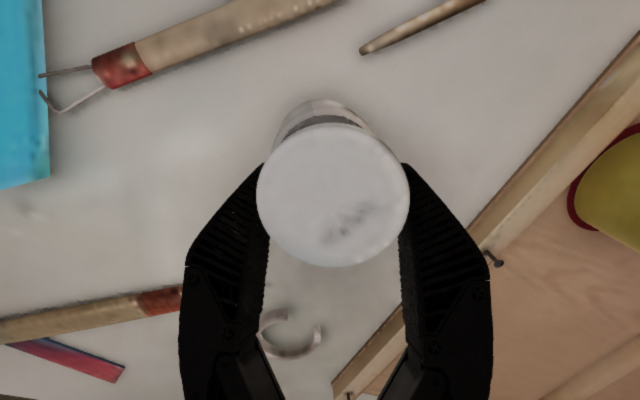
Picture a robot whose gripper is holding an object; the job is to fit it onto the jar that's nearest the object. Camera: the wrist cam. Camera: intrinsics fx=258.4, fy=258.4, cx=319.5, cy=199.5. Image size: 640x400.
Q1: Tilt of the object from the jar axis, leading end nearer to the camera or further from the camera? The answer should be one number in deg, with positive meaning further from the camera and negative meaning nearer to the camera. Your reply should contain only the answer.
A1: 5

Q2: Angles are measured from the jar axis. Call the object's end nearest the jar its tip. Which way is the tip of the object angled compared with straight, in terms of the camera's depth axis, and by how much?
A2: Away from the camera, 5°

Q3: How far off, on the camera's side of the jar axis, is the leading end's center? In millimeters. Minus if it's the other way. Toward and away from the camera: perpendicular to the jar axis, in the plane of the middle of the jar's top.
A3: -2.1

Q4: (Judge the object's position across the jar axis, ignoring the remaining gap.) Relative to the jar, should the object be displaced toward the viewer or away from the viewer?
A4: Toward the viewer

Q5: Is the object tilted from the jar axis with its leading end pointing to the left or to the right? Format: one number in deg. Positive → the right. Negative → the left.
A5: 8

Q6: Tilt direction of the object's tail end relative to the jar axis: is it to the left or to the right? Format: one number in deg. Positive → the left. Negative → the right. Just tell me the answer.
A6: 8
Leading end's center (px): (332, 195)
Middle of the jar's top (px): (328, 173)
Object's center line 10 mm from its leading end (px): (330, 205)
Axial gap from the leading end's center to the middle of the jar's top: 20.1 mm
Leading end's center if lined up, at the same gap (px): (332, 191)
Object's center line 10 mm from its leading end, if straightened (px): (334, 207)
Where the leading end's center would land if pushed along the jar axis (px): (327, 177)
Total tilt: 9°
